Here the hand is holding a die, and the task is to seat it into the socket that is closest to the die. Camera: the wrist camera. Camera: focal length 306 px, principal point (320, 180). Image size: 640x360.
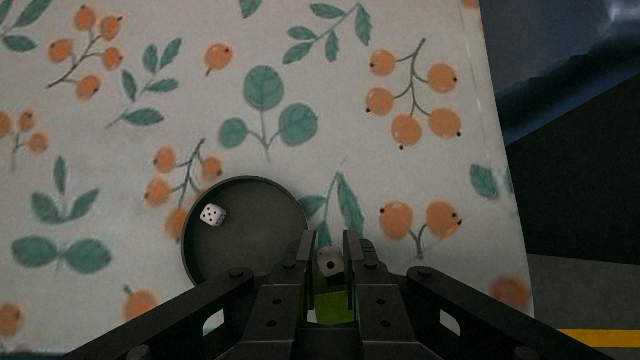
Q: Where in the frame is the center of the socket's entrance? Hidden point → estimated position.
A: (339, 278)
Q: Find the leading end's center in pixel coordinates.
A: (335, 270)
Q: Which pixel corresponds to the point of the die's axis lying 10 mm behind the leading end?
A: (327, 253)
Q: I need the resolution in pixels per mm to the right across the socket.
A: 2.0
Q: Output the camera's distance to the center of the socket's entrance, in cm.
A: 16.3 cm
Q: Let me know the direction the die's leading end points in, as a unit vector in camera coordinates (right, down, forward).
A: [0.41, 0.90, 0.13]
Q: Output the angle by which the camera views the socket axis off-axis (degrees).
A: 64°
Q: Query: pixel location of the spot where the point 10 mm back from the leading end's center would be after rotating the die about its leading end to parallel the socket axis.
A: (332, 251)
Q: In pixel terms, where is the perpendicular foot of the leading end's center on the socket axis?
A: (338, 271)
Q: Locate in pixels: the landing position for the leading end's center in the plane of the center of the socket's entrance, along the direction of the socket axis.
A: (336, 277)
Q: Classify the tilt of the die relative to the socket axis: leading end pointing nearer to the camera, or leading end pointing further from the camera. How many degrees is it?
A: 0°
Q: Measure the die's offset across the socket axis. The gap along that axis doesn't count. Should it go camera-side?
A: Yes.
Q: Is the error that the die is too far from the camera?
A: Yes
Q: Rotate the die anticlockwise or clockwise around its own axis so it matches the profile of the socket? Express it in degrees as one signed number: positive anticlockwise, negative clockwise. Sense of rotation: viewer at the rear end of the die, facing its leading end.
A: 1
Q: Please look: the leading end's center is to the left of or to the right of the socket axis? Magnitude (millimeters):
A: Left, 1.2 mm
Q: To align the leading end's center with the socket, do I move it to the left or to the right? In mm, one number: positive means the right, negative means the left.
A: 1.2
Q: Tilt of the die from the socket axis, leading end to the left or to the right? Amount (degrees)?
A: Right, 15°
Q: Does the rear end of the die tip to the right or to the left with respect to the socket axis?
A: Left
